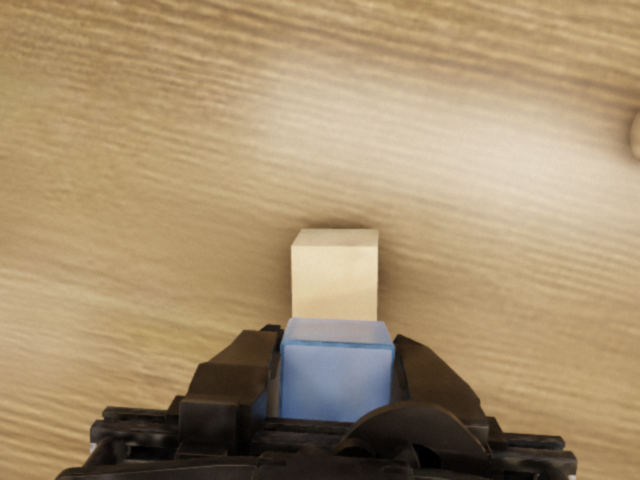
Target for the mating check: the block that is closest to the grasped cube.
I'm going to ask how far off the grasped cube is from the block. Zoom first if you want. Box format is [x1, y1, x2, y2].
[180, 170, 490, 480]
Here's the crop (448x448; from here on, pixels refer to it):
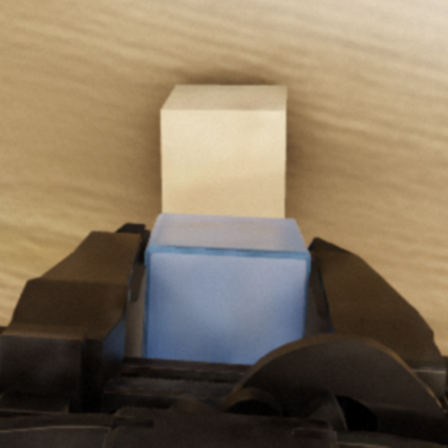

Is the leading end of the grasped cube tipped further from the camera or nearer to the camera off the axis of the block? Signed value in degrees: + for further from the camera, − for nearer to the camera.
10

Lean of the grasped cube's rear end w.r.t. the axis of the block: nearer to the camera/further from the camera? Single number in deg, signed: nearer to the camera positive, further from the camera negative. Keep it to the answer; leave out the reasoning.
10

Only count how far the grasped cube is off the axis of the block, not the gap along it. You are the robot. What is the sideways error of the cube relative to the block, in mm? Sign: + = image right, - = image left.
+2.0 mm

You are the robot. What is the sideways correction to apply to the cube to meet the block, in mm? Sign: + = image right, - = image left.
-2.0 mm

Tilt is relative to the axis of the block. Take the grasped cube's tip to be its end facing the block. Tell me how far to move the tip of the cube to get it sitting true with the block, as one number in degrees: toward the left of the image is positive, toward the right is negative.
-3°

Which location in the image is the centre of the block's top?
[222, 233]

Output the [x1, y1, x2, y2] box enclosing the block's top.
[159, 108, 287, 352]

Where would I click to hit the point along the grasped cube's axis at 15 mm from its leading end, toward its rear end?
[223, 306]

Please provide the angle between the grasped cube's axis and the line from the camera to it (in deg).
16

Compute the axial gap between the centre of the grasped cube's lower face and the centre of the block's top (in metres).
0.0273

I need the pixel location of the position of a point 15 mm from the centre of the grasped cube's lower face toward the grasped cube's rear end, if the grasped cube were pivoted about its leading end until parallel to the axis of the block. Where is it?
[217, 318]

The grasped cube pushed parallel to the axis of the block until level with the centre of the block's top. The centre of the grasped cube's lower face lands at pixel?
[231, 236]
